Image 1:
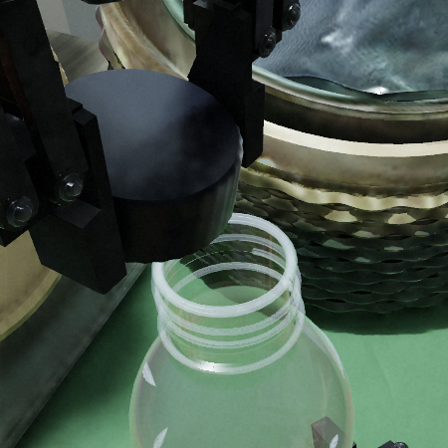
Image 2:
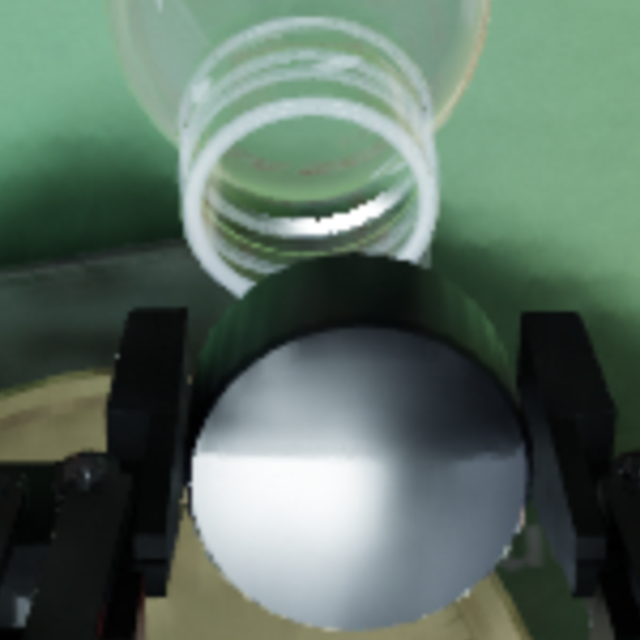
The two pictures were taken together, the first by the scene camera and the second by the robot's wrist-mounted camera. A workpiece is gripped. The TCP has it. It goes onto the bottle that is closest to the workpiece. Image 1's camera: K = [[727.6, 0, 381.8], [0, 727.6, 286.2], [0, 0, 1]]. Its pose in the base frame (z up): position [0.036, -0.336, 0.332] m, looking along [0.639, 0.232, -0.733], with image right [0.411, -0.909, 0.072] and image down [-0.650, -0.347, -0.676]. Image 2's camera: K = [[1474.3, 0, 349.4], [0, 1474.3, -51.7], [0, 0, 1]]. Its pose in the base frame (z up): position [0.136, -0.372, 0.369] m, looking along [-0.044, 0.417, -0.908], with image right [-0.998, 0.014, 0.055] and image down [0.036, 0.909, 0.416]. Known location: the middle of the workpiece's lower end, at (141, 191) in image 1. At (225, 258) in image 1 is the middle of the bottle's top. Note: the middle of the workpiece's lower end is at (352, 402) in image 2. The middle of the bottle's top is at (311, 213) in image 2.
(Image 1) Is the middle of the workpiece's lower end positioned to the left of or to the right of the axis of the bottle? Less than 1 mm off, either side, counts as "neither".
Left

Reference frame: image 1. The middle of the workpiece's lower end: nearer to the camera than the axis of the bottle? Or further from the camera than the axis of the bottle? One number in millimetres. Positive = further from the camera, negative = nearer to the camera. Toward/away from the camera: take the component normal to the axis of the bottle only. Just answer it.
8.0

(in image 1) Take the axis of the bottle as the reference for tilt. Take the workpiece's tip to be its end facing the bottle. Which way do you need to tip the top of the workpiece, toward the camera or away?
away

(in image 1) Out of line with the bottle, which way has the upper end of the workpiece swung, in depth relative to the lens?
Toward the lens

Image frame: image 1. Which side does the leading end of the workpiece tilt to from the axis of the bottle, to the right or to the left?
Left

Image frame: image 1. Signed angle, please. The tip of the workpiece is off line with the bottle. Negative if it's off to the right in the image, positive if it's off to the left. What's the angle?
9°

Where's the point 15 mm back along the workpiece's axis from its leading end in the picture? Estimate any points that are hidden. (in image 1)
(142, 140)

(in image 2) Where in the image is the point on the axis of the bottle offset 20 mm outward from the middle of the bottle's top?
(316, 311)

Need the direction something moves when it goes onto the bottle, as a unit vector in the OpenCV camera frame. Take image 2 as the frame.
[-0.06, -0.42, 0.91]

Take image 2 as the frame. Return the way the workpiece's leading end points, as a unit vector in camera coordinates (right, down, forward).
[-0.05, -0.21, 0.98]

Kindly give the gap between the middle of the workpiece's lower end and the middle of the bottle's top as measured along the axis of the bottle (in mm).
16.6 mm

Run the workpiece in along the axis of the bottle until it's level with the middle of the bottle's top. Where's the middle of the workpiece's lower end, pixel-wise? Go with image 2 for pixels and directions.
(345, 316)

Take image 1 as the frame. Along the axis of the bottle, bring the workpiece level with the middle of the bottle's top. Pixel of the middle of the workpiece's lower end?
(153, 245)

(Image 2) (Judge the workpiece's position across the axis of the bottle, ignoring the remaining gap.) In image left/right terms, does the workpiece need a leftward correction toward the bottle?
Yes
